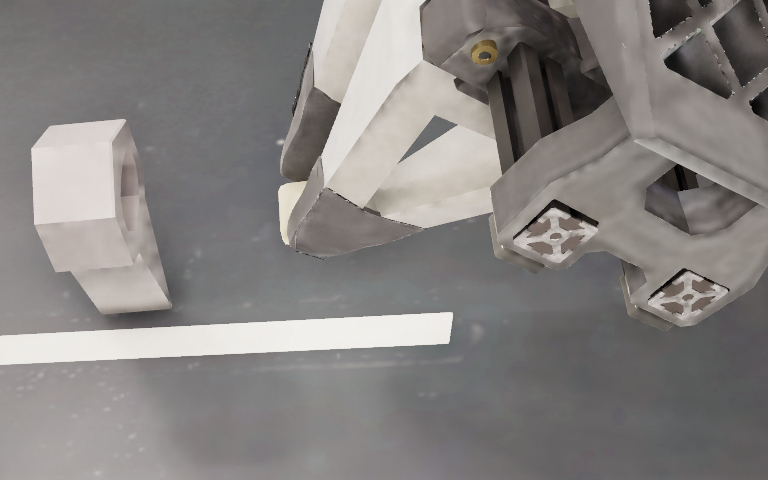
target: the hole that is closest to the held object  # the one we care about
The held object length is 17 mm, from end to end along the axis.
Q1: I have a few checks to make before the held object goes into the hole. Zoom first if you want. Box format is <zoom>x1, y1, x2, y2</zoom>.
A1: <zoom>50, 80, 320, 350</zoom>
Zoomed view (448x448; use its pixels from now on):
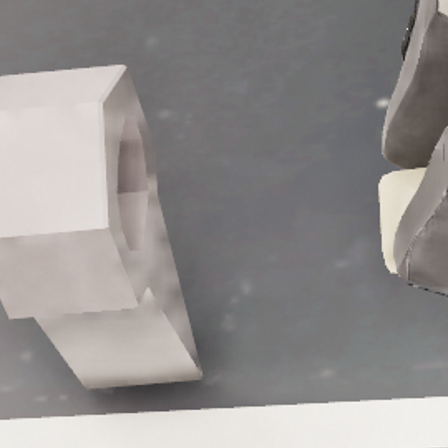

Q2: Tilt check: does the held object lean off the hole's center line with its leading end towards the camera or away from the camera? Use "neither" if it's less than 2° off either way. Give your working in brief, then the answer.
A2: If it were straight, the held object would be seen about 82° from end-on
It's seen about 85° from end-on
Its rear end leans 85 - 82 = 3° away from the camera, so its leading end points towards the camera
So: towards

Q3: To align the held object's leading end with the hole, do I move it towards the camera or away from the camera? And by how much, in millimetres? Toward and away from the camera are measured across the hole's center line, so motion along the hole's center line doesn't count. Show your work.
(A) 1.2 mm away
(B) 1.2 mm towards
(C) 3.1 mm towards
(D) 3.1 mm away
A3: Leading end at x=382, y=225, hole at x=132, y=185
Gap along the axis ≈ 32.6 mm
Pushed straight in, it lands at x=143, y=246
Its miss has a component of 5.4 px away from the camera
Scale that way ≈ 1.73 px/mm
Offset = 5.4 / 1.73 = 3.1 mm
So: C

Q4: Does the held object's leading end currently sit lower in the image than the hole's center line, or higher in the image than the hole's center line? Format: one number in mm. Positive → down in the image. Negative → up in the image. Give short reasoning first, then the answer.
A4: Leading end at x=382, y=225, hole at x=132, y=185
Gap along the axis ≈ 32.6 mm
Pushed straight in, it lands at x=143, y=246
Its miss has a component of 61.8 px down in the image
Scale that way ≈ 7.45 px/mm
Offset = 61.8 / 7.45 = 8.3 mm
So: 8.3

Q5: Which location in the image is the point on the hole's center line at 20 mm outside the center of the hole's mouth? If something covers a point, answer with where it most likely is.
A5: x=280, y=171
